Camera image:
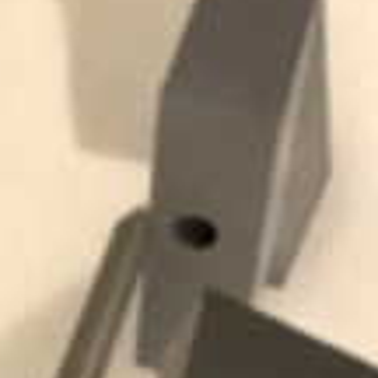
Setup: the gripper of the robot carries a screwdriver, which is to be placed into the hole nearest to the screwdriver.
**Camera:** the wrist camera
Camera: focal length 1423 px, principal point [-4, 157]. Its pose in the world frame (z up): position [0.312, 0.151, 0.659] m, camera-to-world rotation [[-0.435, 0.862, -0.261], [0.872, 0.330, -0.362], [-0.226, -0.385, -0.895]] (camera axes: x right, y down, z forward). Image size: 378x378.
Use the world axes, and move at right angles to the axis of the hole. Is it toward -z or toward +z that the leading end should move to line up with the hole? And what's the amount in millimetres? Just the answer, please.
-z, 5.9 mm
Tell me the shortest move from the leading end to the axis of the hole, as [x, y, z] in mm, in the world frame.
[1.5, 7.0, -5.9]
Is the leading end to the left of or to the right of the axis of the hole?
Left
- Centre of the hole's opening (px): [195, 232]
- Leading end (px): [146, 200]
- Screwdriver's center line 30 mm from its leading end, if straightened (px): [89, 357]
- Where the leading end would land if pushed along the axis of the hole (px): [149, 191]
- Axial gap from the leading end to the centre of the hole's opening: 2.0 mm
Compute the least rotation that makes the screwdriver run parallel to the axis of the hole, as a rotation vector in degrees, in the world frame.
[0, 1, 0]
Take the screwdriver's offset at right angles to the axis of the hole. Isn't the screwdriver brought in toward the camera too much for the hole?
Yes
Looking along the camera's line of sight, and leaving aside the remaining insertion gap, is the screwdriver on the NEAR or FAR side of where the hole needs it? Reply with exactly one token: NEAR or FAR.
NEAR
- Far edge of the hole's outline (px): [190, 246]
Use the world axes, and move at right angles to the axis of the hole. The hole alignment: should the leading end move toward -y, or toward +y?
+y
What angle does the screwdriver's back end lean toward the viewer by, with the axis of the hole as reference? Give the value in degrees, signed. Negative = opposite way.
1
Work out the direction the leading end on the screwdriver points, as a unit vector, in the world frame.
[-0.86, -0.18, -0.47]
